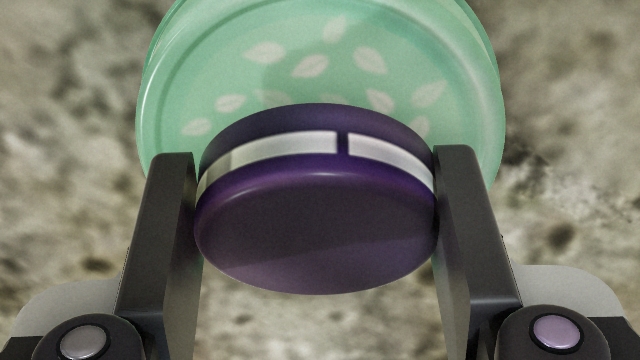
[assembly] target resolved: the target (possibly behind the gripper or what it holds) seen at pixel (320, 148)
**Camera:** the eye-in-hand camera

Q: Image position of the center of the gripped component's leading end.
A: (317, 174)
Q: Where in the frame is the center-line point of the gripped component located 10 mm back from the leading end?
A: (317, 226)
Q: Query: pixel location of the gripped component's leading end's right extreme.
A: (434, 174)
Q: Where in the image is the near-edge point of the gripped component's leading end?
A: (319, 100)
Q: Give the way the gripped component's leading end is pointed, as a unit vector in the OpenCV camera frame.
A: [-0.01, -0.84, 0.55]
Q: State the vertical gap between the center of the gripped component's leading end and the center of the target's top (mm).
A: 12.6 mm
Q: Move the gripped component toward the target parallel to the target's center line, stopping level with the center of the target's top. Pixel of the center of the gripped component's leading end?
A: (318, 135)
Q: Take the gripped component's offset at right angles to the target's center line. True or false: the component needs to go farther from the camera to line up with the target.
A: True
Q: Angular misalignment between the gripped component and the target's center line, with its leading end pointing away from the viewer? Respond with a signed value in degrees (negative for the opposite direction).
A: -22
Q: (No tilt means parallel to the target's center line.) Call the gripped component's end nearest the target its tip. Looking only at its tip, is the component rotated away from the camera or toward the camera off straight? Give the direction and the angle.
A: Toward the camera, 22°
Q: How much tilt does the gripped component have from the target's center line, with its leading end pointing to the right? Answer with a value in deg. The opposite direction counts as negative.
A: -1
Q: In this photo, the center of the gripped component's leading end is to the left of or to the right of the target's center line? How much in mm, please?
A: Left, 0.4 mm
